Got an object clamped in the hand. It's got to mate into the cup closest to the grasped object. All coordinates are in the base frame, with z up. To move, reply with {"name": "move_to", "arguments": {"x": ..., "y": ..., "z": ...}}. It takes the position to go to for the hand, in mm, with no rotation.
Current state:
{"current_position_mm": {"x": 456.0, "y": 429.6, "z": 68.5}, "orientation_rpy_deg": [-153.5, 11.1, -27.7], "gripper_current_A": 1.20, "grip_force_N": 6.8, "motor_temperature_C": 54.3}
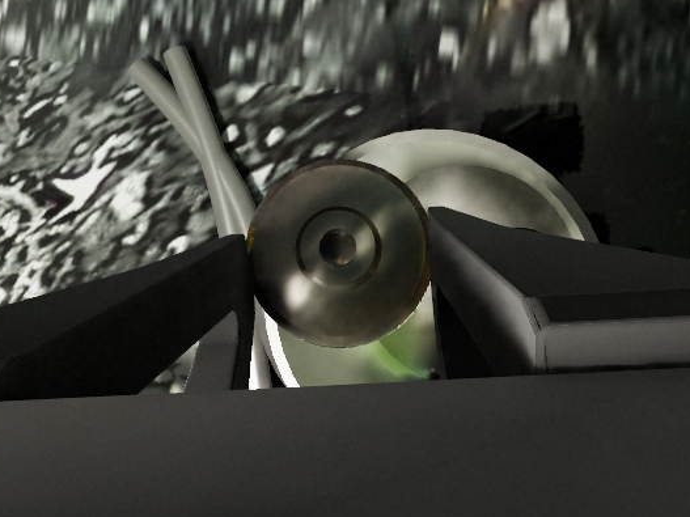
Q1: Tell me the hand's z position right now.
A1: 68.5
